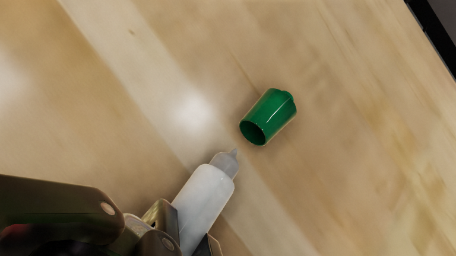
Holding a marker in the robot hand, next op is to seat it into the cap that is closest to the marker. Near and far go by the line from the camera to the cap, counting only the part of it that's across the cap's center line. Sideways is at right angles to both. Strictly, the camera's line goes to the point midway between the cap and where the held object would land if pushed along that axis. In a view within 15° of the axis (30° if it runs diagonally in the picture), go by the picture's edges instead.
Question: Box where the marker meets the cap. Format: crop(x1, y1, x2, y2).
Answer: crop(150, 90, 300, 240)
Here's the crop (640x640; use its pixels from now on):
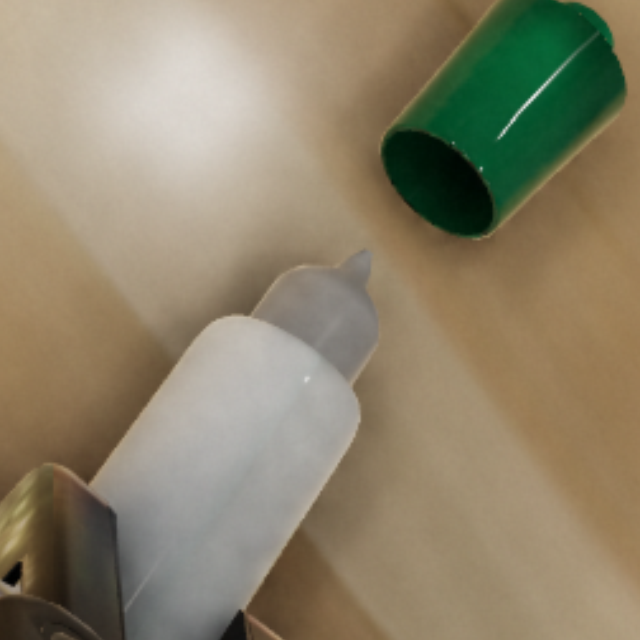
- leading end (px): [367, 252]
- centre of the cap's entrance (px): [437, 183]
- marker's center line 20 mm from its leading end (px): [260, 409]
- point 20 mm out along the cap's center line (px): [315, 311]
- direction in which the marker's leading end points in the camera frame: [0.51, -0.71, 0.48]
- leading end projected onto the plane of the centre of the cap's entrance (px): [429, 187]
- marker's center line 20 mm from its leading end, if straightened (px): [237, 388]
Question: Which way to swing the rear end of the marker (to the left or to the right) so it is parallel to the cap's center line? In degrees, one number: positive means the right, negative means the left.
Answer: -8
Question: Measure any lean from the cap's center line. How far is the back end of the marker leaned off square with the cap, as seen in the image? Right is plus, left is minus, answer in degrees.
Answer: 8°
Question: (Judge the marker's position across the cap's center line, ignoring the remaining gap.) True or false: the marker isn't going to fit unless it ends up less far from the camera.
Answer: True
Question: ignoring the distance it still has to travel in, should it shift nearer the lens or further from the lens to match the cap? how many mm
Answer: nearer the lens, 2 mm
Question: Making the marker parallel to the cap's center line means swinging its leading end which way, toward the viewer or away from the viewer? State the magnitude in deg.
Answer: 1° away
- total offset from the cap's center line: 2 mm
